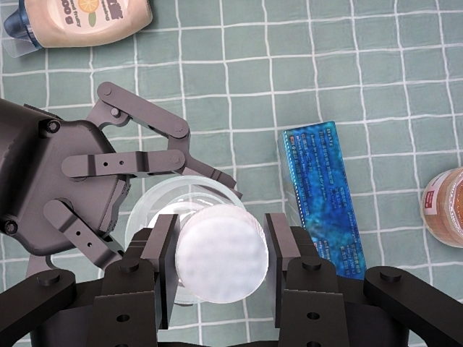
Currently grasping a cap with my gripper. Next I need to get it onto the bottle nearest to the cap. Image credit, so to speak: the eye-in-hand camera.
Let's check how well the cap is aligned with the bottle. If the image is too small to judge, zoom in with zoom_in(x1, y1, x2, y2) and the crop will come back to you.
zoom_in(80, 77, 350, 347)
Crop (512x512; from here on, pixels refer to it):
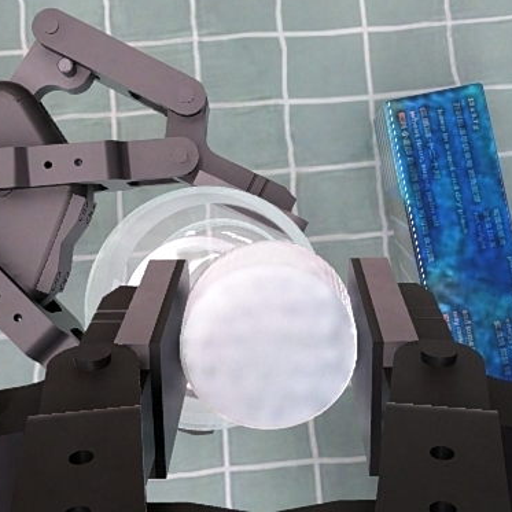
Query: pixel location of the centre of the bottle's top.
[193, 314]
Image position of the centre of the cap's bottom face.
[268, 319]
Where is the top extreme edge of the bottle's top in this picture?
[194, 244]
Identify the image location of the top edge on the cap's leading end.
[268, 239]
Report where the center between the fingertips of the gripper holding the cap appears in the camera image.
[269, 321]
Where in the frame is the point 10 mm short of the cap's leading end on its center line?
[268, 342]
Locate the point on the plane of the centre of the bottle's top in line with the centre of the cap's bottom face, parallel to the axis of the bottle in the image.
[268, 318]
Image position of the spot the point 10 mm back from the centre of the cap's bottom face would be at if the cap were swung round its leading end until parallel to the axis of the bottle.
[269, 322]
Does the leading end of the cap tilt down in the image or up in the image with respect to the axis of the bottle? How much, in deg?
up, 20.3°
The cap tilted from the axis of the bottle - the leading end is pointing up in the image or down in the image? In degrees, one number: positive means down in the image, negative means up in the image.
-20.3
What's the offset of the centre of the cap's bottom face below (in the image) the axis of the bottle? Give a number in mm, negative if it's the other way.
0.7
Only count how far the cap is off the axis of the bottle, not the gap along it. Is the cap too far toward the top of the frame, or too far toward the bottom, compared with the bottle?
Too far toward the bottom
